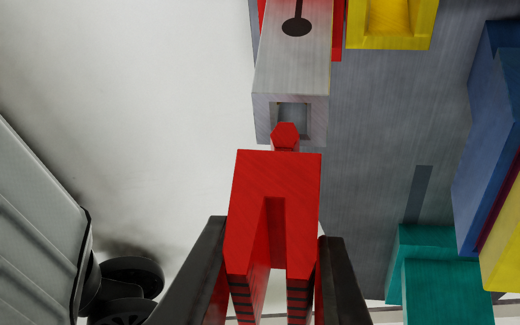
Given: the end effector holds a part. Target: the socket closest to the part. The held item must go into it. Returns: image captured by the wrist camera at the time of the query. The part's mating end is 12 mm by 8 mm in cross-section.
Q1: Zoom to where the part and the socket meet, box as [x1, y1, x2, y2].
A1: [200, 50, 430, 280]
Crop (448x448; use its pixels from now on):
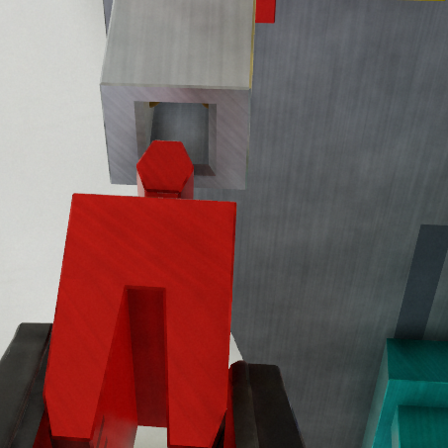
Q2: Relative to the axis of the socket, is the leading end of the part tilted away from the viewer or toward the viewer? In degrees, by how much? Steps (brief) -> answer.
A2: If it were straight, the part would be seen about 49° from end-on
It's seen about 54° from end-on
Its tail end leans 54 - 49 = 5° away from the viewer, so its leading end points toward the viewer
Answer: 5° toward
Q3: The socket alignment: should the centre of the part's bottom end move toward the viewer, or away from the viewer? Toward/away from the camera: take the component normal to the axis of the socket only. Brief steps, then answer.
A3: Leading end at [167, 164], socket at [176, 139]
Gap along the axis ≈ 2.8 mm
Pushed straight in, it lands at [169, 150]
Its miss has a component of 11.0 px away from the viewer
Scale that way ≈ 4.55 px/mm
Offset = 11.0 / 4.55 = 2.4 mm
Answer: Toward
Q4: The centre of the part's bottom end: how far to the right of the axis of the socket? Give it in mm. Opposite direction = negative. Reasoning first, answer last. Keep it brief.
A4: Leading end at [167, 164], socket at [176, 139]
Gap along the axis ≈ 2.8 mm
Pushed straight in, it lands at [169, 150]
Its miss has a component of 5.6 px to the left
Scale that way ≈ 6.84 px/mm
Offset = 5.6 / 6.84 = 0.8 mm
Answer: -0.8
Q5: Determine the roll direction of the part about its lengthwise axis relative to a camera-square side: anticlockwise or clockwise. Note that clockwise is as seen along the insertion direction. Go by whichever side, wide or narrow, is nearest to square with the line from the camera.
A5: Anticlockwise
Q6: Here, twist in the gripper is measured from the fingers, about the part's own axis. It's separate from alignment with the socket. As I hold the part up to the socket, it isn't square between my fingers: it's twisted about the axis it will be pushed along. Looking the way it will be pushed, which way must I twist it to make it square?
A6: Clockwise
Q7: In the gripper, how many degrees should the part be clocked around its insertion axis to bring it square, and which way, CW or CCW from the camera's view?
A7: 2° CW
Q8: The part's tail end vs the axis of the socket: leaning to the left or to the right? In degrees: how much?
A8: 1° right
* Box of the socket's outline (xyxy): [138, 103, 212, 173]
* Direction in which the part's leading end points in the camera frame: [0.10, -0.83, 0.55]
